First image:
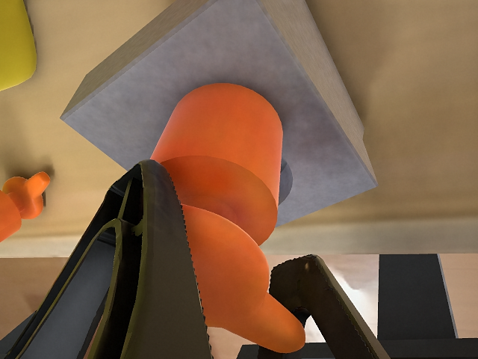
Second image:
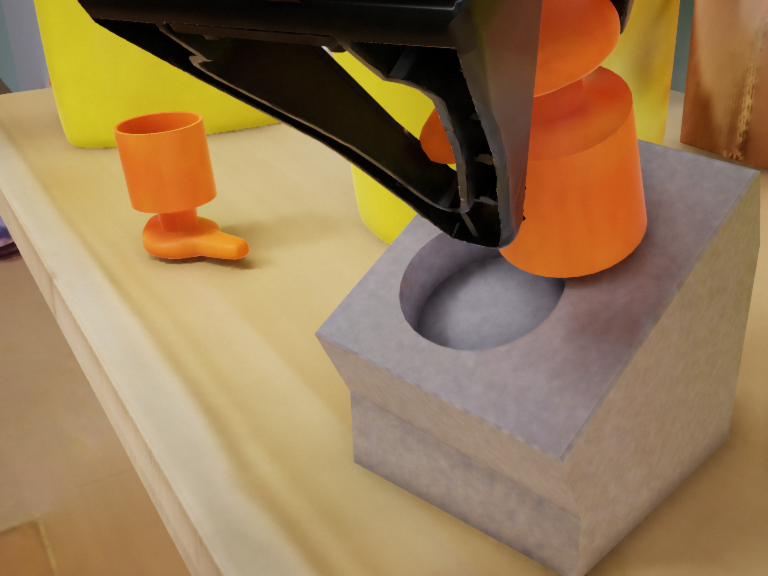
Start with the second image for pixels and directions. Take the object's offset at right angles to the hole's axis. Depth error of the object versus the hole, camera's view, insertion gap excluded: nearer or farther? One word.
farther

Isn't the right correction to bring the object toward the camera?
Yes

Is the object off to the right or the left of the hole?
It's off to the right.

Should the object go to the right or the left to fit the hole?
It should go to the left.

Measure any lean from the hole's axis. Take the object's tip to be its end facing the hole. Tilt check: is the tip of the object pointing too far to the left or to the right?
left

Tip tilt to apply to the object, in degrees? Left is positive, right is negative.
-4°

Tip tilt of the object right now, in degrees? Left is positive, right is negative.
+4°

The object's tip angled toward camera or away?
toward

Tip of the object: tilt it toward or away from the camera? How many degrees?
Away, 4°

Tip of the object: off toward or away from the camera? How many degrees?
Toward, 4°
